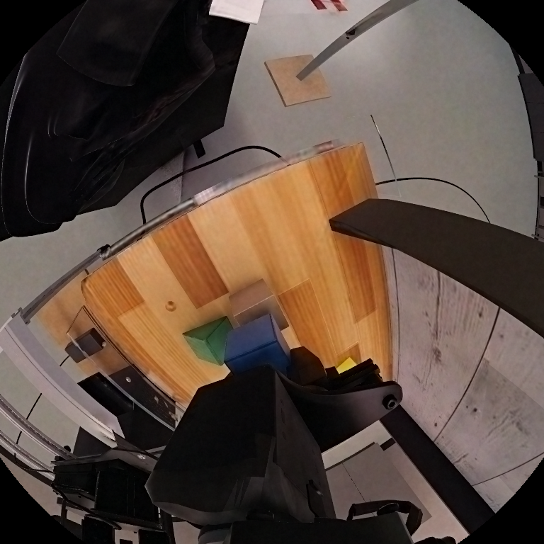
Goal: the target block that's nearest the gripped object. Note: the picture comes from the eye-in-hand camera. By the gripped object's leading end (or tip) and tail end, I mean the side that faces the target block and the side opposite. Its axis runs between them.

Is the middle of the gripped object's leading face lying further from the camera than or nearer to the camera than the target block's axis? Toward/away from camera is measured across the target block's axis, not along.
further
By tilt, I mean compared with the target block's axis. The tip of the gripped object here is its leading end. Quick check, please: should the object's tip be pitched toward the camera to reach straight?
Yes
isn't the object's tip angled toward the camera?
no
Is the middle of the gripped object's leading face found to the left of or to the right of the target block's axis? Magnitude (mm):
5.6 mm left
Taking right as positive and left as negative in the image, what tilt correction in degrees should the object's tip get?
-9°
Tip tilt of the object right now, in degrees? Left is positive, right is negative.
-9°
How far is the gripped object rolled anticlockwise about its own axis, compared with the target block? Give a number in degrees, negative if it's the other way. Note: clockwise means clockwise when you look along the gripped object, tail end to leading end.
0
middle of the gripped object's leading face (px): [270, 357]
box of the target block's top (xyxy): [232, 294, 290, 346]
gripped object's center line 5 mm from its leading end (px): [270, 362]
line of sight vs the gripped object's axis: 39 deg
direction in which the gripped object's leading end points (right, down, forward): [-0.11, -0.29, 0.95]
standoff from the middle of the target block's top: 18.3 mm
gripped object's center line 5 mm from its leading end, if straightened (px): [272, 363]
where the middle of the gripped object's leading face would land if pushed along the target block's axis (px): [262, 341]
